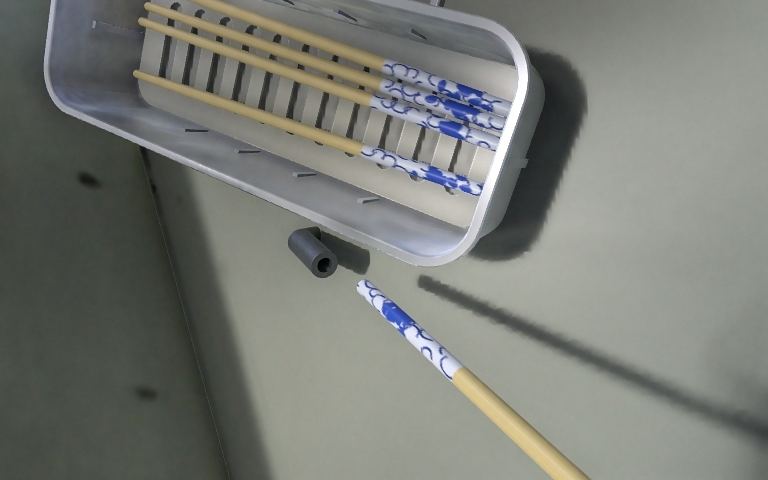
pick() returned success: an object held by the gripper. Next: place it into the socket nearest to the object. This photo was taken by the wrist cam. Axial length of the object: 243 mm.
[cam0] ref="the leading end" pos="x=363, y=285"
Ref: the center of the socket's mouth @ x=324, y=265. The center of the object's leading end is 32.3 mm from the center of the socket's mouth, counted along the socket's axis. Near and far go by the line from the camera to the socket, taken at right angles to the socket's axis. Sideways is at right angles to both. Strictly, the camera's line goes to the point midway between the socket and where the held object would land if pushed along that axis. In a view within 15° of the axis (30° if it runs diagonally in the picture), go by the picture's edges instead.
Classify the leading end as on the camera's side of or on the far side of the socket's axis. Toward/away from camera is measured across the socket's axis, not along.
Far side
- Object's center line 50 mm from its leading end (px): x=422, y=340
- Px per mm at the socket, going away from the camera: 1.7
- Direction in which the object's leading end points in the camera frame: [-0.47, -0.34, 0.81]
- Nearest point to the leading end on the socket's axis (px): x=352, y=292
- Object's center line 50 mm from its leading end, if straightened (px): x=421, y=339
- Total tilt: 0 deg
